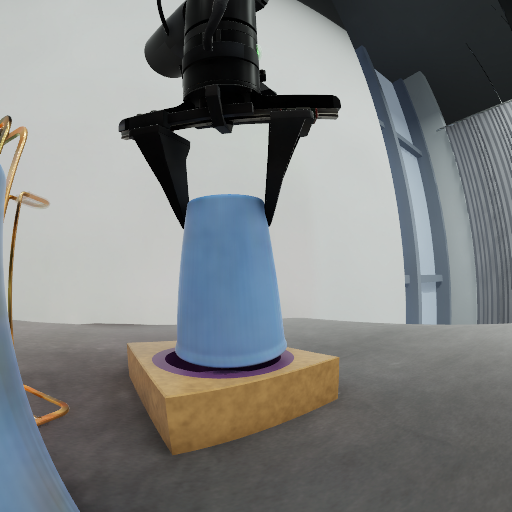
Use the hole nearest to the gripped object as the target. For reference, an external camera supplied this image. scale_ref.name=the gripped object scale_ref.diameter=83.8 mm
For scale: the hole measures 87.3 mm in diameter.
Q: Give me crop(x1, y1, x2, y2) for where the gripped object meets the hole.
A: crop(40, 130, 340, 430)
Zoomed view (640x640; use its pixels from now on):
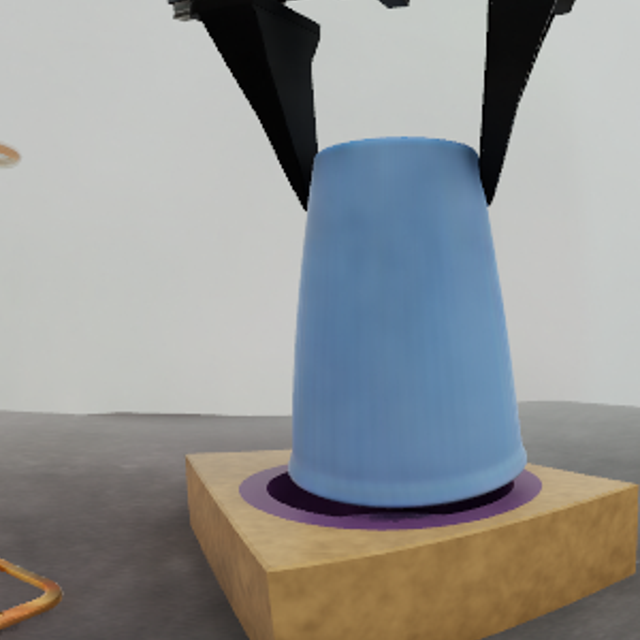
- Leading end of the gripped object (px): [407, 461]
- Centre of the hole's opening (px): [390, 483]
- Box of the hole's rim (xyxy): [266, 459, 513, 519]
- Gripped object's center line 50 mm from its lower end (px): [401, 321]
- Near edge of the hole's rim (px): [389, 519]
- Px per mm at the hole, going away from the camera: 0.7
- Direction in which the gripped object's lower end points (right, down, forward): [0.03, 1.00, 0.00]
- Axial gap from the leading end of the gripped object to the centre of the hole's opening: 7.9 mm
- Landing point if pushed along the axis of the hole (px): [408, 483]
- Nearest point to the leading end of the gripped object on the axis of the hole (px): [389, 461]
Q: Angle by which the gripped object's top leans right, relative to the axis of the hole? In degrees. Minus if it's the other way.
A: -1.6
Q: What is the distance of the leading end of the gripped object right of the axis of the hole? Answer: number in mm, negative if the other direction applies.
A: 6.3
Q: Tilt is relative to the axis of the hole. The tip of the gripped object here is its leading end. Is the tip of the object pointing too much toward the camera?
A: No
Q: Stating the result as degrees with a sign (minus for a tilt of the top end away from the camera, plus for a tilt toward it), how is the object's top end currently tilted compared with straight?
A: +7.9°
